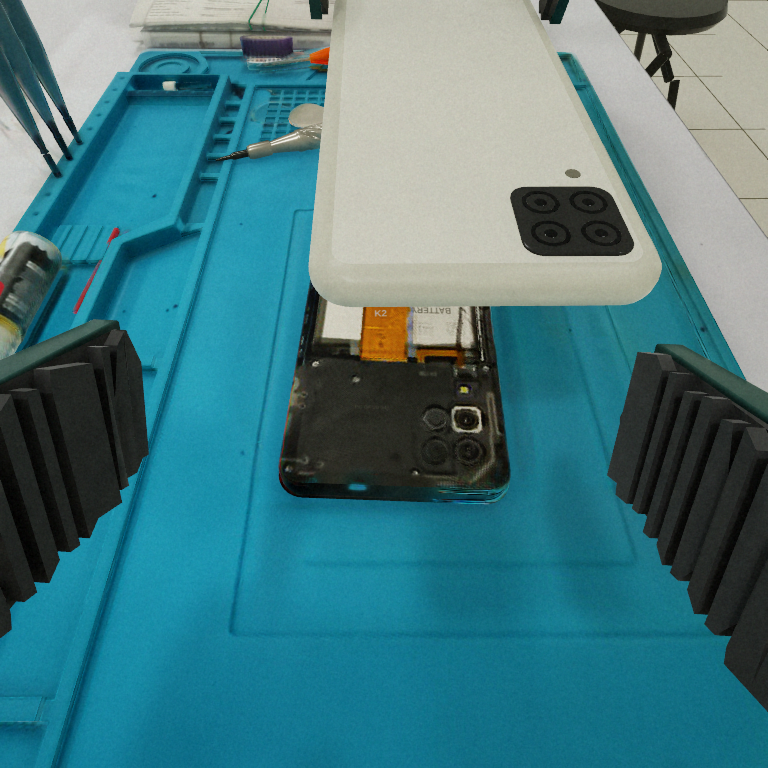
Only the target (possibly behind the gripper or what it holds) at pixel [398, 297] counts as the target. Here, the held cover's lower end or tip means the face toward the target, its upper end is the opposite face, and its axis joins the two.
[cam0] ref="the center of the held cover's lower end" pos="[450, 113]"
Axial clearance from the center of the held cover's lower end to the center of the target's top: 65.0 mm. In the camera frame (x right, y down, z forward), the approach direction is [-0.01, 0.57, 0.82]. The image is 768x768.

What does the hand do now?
Roll the held cover 3° clockwise, as seen from its upper end. Move the held cover 0.0126 m left and 0.0176 m towards the camera. Then push it straight on.
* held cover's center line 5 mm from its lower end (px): [452, 96]
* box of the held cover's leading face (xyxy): [308, 10, 663, 309]
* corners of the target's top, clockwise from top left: [326, 177], [476, 181], [514, 493], [273, 484]
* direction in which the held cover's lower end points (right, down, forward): [-0.01, 0.57, 0.82]
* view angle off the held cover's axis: 64°
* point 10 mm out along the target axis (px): [399, 279]
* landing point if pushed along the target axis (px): [431, 270]
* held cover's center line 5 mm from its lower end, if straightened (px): [452, 97]
